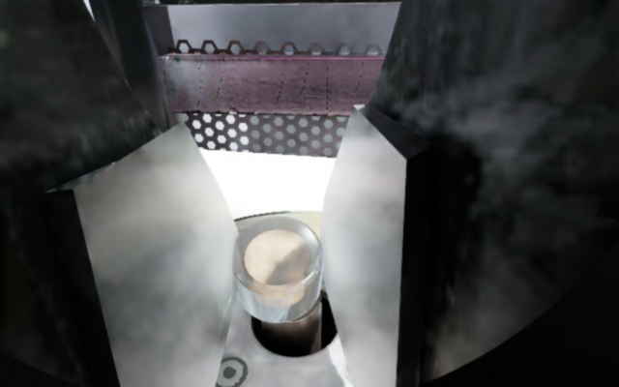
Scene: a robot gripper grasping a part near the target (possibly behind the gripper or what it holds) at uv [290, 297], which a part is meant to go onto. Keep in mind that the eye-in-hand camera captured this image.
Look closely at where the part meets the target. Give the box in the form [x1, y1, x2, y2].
[180, 190, 340, 350]
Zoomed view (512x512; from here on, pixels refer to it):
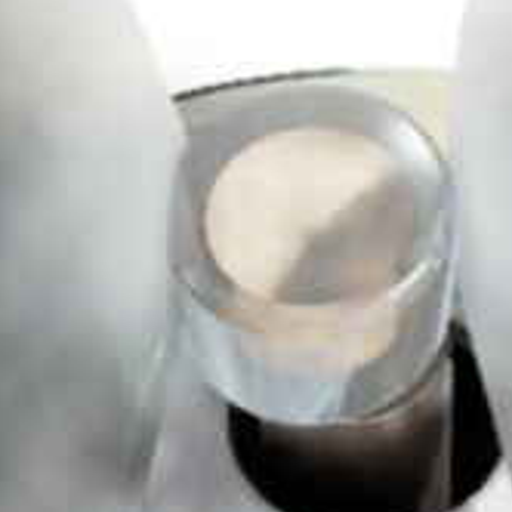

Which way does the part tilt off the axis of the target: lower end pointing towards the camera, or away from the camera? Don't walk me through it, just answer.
away

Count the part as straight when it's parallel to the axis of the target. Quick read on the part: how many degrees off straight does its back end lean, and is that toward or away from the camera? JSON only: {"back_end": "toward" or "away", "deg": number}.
{"back_end": "toward", "deg": 18}

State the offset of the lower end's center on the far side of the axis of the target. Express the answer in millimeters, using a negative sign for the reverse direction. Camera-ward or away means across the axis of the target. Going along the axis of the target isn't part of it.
2

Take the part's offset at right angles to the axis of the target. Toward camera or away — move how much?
2 mm toward the camera.

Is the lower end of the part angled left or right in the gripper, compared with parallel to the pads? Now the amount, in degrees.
0 degrees

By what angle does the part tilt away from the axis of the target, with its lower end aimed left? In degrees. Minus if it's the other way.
0

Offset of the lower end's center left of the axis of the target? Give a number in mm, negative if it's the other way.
3

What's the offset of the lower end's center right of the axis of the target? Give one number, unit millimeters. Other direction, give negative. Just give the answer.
-3
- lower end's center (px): (316, 296)
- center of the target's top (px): (352, 342)
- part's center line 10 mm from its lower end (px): (312, 239)
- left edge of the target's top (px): (252, 351)
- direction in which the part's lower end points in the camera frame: [-0.03, 0.68, 0.73]
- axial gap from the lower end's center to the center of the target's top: 4 mm
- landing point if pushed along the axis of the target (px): (319, 330)
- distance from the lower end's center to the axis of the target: 4 mm
